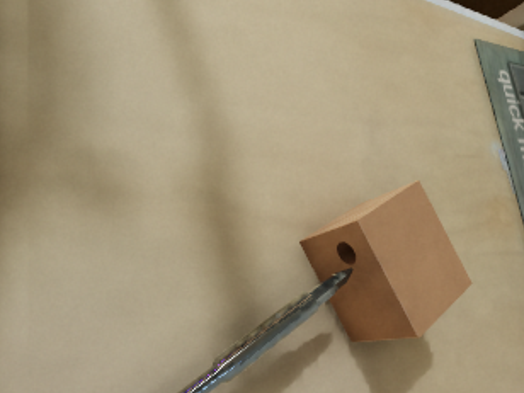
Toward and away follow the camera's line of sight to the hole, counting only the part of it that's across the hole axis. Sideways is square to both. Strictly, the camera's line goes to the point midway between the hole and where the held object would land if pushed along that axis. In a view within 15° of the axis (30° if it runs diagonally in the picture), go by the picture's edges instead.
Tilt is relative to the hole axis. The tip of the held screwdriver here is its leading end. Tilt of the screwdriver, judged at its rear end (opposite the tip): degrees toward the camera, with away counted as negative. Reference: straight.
-6°

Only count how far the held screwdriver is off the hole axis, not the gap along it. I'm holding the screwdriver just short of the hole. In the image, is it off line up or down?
down

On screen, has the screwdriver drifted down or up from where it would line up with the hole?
Down

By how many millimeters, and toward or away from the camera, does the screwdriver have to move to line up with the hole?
2.8 mm away from the camera.

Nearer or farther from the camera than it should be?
nearer

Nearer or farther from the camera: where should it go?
farther
